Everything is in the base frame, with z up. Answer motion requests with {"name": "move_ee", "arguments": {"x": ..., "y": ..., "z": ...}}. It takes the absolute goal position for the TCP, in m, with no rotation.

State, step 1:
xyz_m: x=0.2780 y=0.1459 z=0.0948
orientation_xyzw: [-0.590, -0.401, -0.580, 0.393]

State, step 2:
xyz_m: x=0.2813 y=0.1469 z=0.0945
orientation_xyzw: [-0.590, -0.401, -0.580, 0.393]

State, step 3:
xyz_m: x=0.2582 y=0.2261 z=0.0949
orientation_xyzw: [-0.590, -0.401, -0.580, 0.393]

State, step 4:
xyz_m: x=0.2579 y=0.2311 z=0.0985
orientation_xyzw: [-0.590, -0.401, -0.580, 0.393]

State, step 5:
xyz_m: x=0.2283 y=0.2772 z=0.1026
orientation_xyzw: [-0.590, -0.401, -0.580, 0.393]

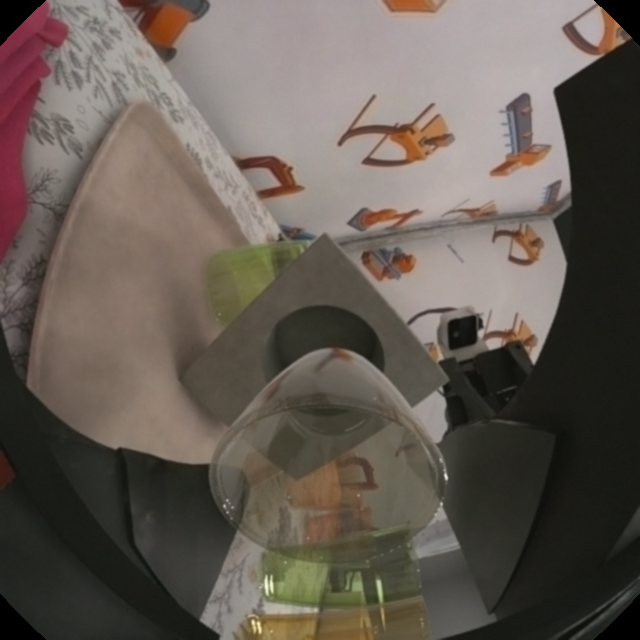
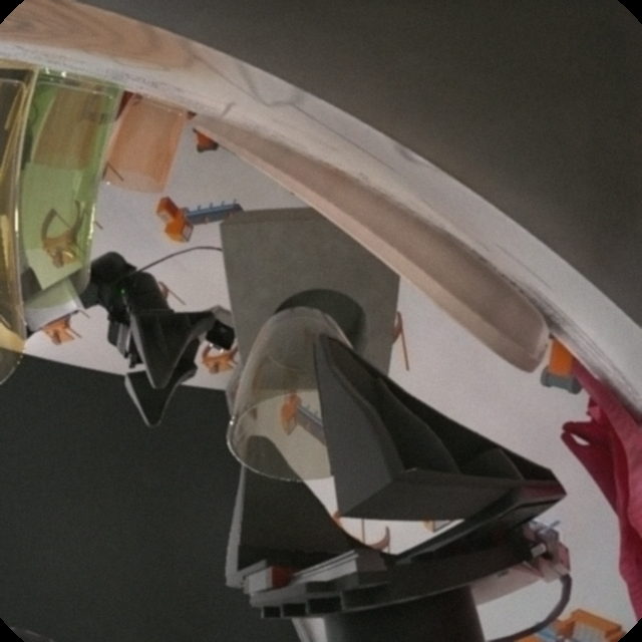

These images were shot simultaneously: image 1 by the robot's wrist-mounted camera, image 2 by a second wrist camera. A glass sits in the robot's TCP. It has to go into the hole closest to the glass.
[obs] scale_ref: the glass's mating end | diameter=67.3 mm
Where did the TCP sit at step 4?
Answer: x=0.2579 y=0.2311 z=0.0985
